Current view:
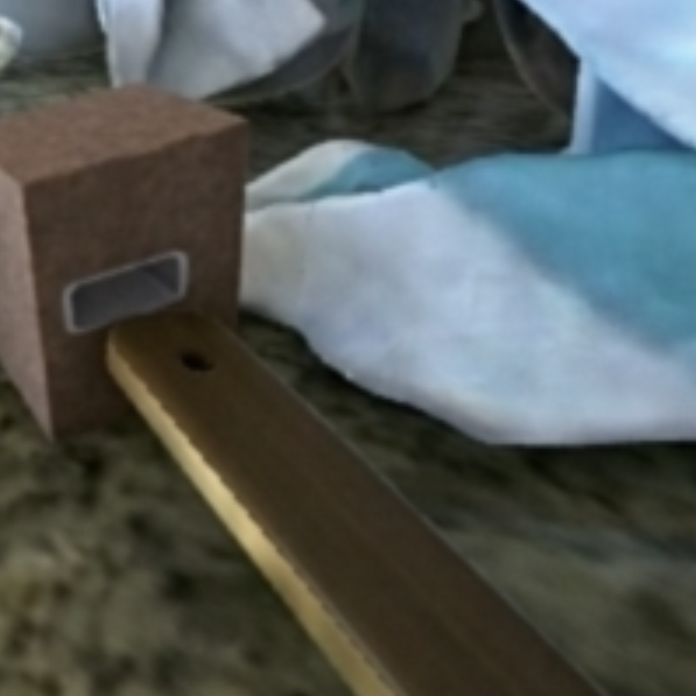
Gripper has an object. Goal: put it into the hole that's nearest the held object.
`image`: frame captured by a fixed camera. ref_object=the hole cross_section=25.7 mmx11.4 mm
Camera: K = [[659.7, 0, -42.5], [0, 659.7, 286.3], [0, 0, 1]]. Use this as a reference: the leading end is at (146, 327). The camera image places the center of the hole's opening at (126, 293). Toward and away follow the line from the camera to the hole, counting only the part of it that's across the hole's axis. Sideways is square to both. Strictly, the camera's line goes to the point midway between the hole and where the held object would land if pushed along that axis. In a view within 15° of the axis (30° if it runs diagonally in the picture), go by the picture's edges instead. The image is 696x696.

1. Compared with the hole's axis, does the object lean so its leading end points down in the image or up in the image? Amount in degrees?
up, 4 degrees

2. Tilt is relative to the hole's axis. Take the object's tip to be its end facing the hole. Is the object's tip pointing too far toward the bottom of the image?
No

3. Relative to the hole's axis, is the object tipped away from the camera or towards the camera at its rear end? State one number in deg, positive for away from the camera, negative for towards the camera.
0

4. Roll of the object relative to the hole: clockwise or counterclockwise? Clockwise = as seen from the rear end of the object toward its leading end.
clockwise

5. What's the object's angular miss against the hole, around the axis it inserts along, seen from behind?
8 degrees clockwise

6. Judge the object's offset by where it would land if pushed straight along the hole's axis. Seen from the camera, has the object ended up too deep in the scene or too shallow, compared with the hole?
Too deep

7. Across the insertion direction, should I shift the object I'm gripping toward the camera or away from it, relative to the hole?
I should shift it toward the camera.
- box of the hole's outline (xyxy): [69, 253, 180, 332]
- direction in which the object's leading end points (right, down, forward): [-0.24, -0.49, 0.83]
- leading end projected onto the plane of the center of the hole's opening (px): (141, 323)
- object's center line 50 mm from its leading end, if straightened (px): (318, 488)
